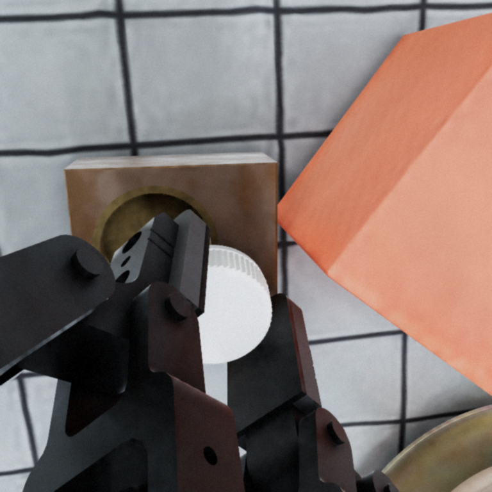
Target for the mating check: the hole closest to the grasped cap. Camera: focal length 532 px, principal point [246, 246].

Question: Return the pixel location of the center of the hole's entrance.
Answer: [156, 247]
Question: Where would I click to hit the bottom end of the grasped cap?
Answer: [211, 293]
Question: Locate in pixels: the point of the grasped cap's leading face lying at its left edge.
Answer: [156, 297]
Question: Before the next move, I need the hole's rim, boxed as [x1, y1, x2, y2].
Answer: [100, 193, 211, 298]
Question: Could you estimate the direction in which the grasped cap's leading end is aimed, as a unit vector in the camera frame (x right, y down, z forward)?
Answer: [-0.10, -0.46, 0.88]
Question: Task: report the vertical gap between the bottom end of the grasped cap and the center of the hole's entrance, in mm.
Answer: 13.8 mm
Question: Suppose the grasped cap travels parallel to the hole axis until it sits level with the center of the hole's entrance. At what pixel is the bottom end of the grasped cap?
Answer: [207, 276]
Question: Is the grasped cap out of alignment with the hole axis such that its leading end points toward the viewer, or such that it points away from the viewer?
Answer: toward
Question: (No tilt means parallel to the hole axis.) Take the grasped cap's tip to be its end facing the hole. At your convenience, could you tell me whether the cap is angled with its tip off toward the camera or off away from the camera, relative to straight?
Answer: Toward
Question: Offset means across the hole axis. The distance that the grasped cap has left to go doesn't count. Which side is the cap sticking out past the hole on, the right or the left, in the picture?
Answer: right
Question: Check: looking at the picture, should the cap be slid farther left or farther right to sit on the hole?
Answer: Farther left
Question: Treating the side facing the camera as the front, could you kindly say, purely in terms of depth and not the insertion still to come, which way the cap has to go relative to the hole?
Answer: Toward the front
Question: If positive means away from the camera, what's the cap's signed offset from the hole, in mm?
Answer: +10.0 mm
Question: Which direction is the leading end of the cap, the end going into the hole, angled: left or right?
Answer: right
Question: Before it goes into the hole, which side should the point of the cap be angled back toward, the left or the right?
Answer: It should be angled back toward the left.
